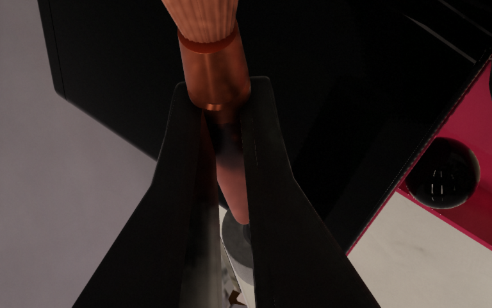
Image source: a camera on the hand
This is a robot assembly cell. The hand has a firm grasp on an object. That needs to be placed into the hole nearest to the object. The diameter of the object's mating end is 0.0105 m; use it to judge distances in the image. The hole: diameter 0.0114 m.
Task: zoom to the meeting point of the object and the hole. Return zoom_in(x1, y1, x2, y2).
zoom_in(180, 160, 300, 280)
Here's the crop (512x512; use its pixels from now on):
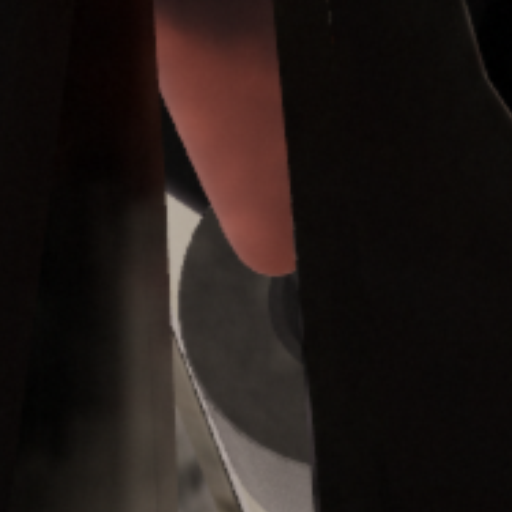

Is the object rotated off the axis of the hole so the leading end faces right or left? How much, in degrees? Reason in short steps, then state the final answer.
Leading end at [276, 240]
30 mm back along its center line: [247, 84]
If it were straight, that would be at [257, 127]
The difference has a component of 10.1 px left
At about 16.33 px/mm, that's 10.1 / 16.33 = 0.6 mm
Its back end leans asin(0.6 / 30) = 1° that way, so its leading end points right
Answer: Right, 1°

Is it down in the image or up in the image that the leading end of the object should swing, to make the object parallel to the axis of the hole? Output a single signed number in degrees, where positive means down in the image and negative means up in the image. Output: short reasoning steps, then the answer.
Leading end at [276, 240]
30 mm back along its center line: [247, 84]
If it were straight, that would be at [257, 127]
The difference has a component of 42.9 px up in the image
At about 15.7 px/mm, that's 42.9 / 15.7 = 2.7 mm
Its back end leans asin(2.7 / 30) = 5° that way, so its leading end points down in the image
Answer: -5

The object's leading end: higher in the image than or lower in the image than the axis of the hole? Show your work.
Leading end at [276, 240], hole at [348, 298]
Gap along the axis ≈ 27.7 mm
Pushed straight in, it lands at [289, 315]
Its miss has a component of 16.2 px down in the image
Scale that way ≈ 11.68 px/mm
Offset = 16.2 / 11.68 = 1.4 mm
Answer: Lower
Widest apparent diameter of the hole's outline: 134 px
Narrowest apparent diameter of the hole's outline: 132 px
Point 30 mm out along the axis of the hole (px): [344, 213]
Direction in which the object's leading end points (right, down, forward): [0.06, 0.42, 0.90]
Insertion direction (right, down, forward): [0.04, 0.34, 0.94]
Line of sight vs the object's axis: 19°
